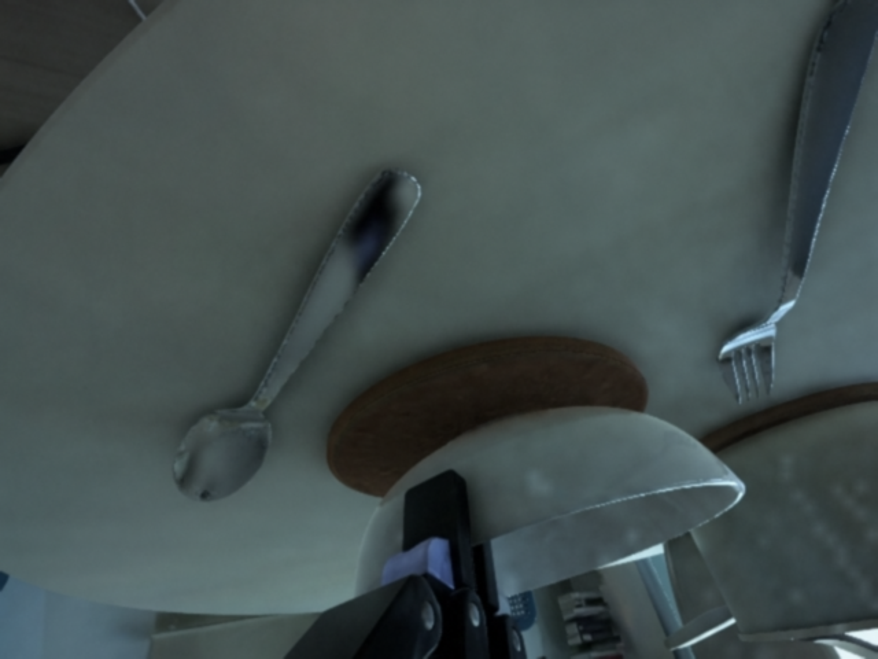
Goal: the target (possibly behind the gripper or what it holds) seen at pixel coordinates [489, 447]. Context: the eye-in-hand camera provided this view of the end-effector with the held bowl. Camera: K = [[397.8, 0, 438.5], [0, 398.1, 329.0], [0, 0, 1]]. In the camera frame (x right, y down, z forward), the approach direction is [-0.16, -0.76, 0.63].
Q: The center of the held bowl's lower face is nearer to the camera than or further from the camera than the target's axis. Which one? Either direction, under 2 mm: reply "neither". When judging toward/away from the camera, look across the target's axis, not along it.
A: nearer
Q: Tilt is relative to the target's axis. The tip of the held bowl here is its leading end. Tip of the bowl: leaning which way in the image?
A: Left
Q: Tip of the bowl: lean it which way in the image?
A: Right
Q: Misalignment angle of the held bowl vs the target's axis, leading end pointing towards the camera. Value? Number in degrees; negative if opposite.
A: 0
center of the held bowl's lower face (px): [507, 451]
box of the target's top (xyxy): [327, 352, 649, 501]
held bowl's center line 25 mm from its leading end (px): [523, 497]
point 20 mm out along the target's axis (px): [498, 481]
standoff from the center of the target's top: 8.6 mm
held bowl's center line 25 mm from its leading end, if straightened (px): [520, 497]
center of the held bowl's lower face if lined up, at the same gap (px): [493, 461]
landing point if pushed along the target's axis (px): [503, 437]
